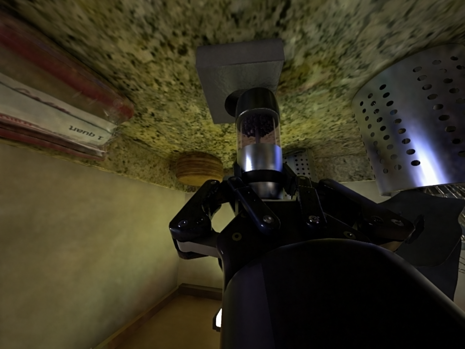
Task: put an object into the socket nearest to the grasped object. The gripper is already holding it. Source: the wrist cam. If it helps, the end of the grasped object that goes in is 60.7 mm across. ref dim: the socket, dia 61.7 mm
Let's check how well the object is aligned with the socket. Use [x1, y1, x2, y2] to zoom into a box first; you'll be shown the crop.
[130, 0, 340, 210]
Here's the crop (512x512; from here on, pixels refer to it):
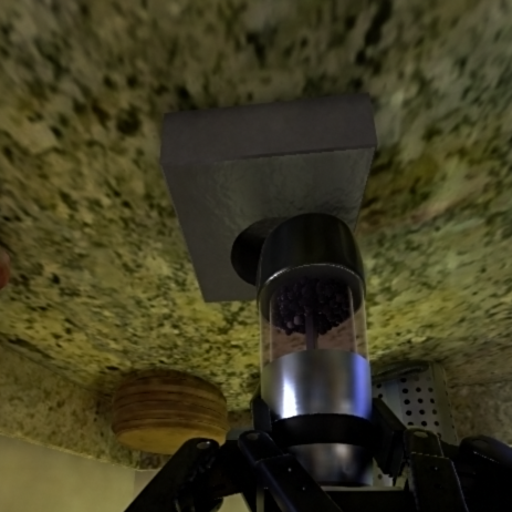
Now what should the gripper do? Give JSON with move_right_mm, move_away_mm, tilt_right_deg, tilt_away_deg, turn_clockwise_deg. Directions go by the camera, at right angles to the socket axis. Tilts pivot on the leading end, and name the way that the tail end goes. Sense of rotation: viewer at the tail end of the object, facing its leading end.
{"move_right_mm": -19.3, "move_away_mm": 19.1, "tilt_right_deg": 1, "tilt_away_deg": 0, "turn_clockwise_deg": 0}
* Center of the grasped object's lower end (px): (307, 252)
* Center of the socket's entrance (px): (276, 257)
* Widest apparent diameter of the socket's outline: 93 px
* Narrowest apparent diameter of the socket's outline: 72 px
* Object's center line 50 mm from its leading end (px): (311, 325)
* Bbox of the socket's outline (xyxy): [230, 216, 323, 289]
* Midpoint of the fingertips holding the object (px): (313, 413)
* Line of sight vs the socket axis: 46.4 deg
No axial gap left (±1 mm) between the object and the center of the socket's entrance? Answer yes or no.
No
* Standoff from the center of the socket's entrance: 17.1 mm
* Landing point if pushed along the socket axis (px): (305, 229)
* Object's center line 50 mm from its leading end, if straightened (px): (312, 325)
